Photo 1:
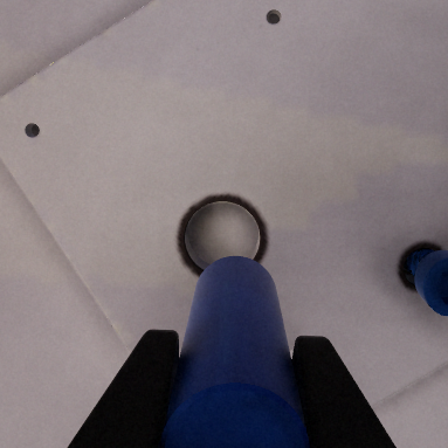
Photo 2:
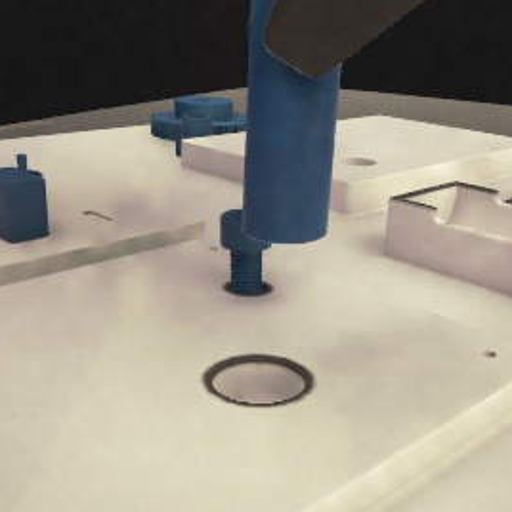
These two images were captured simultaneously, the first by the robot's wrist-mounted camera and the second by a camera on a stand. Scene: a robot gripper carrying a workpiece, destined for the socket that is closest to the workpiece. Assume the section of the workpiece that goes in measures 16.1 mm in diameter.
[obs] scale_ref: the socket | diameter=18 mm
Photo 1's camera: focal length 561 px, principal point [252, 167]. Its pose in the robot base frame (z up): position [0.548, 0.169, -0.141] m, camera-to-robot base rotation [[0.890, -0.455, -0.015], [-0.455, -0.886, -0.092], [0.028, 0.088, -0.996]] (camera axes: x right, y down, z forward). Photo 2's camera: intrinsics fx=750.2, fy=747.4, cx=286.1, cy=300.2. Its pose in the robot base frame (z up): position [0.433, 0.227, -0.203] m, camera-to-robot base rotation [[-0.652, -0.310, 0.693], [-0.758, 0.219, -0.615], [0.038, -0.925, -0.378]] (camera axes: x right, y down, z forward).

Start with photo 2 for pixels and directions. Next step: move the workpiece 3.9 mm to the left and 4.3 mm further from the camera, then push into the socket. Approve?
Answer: Not yet. That move goes the wrong way. Move the workpiece 3.9 mm to the left and 4.3 mm nearer to the camera. Then slide it straight in.
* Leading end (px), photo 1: [236, 296]
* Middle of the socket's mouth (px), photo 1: [222, 239]
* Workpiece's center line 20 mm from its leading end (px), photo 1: [236, 340]
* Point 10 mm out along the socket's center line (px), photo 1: [221, 248]
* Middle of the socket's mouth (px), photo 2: [258, 379]
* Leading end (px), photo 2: [284, 234]
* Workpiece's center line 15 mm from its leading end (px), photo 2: [289, 153]
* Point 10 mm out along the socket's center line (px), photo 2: [260, 332]
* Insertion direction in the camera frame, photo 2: [-0.04, 0.93, 0.38]
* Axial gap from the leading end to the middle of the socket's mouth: 28.2 mm
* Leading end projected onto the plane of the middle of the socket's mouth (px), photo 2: [279, 369]
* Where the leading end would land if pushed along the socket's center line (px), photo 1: [236, 258]
